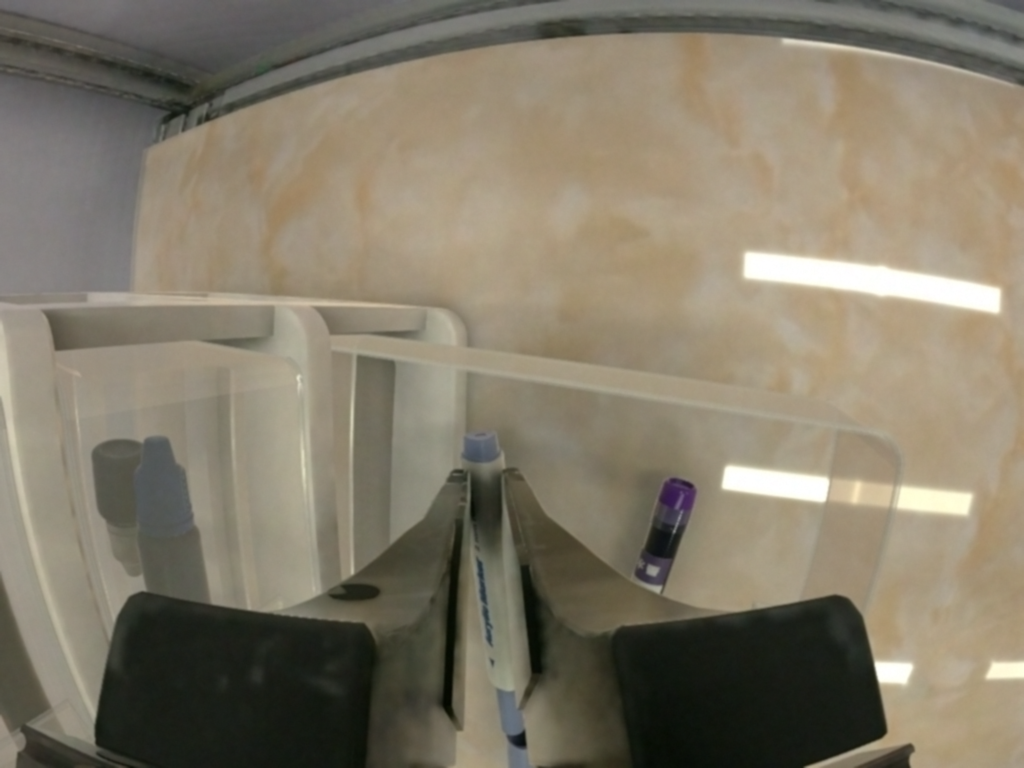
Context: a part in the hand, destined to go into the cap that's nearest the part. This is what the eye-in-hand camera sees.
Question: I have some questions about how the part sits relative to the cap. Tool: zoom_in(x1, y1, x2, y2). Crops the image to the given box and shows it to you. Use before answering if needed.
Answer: zoom_in(450, 638, 580, 768)
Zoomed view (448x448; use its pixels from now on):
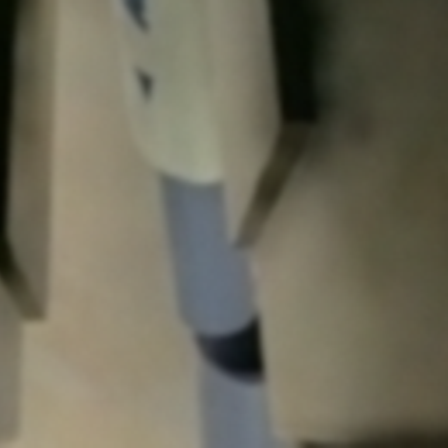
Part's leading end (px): (217, 305)
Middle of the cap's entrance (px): (250, 344)
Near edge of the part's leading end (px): (218, 335)
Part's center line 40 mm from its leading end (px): (187, 59)
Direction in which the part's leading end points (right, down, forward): [0.08, 0.98, 0.20]
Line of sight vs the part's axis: 40 degrees
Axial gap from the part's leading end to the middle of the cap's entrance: 4 mm
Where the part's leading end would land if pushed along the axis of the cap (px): (218, 331)
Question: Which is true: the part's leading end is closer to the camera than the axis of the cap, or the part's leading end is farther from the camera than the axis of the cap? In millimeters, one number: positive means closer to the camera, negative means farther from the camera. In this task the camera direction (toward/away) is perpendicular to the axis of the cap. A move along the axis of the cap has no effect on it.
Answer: -2
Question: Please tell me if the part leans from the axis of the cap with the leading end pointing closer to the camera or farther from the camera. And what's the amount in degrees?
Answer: Farther, 5 degrees
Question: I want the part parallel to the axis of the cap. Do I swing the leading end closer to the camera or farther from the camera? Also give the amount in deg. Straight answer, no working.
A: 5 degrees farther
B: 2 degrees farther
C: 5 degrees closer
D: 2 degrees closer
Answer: C
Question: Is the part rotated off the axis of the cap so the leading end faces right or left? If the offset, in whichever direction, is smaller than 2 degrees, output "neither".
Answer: Right
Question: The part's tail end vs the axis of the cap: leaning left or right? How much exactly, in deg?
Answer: Left, 3 degrees
